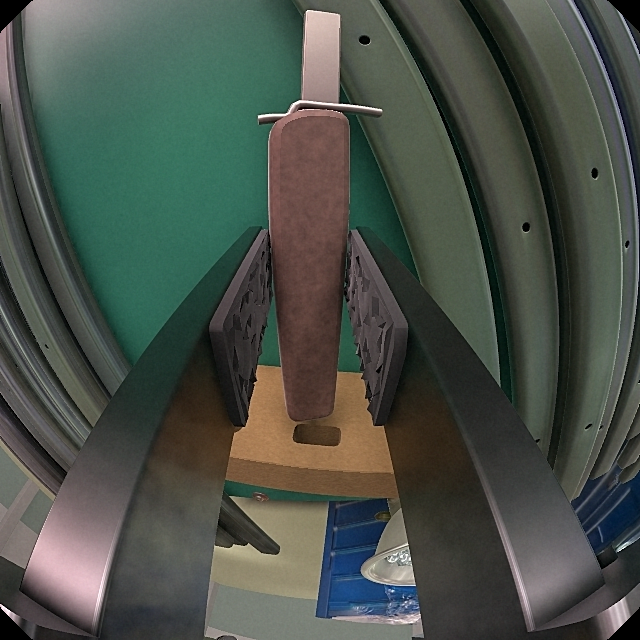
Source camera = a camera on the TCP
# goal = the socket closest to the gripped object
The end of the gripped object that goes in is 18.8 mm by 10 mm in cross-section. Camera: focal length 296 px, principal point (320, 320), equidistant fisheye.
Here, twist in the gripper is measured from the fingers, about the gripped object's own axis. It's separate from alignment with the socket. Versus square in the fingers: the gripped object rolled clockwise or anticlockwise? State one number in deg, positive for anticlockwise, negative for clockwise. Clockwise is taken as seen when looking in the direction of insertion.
+12
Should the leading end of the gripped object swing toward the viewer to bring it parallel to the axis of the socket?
no
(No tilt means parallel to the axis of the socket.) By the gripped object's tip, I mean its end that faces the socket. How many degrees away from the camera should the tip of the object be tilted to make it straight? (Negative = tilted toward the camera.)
2°
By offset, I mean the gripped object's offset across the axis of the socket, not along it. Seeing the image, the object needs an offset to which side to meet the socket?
The right
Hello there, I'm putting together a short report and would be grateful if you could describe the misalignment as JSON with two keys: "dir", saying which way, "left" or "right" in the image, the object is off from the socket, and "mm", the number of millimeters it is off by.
{"dir": "left", "mm": 2.8}
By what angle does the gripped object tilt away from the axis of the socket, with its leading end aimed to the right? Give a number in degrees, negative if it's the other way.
0
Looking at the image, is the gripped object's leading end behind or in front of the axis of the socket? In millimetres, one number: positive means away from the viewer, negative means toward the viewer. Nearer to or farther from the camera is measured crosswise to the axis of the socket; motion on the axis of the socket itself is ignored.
+3.1
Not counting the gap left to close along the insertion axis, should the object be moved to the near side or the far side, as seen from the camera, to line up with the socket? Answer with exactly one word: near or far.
near
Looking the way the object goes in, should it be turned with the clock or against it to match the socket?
With it
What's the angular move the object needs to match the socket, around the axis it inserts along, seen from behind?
20 degrees clockwise
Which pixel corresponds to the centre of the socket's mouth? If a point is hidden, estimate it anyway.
(317, 434)
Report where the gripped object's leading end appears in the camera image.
(309, 413)
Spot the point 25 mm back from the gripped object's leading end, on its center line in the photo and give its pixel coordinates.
(309, 362)
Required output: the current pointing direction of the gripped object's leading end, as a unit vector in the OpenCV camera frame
[-0.02, 0.89, 0.46]
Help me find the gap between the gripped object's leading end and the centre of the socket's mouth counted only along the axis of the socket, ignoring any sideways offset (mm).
9.6
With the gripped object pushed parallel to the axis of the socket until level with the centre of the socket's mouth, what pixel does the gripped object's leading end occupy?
(310, 429)
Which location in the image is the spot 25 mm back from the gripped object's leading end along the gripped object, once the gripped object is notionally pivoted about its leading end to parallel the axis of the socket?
(309, 363)
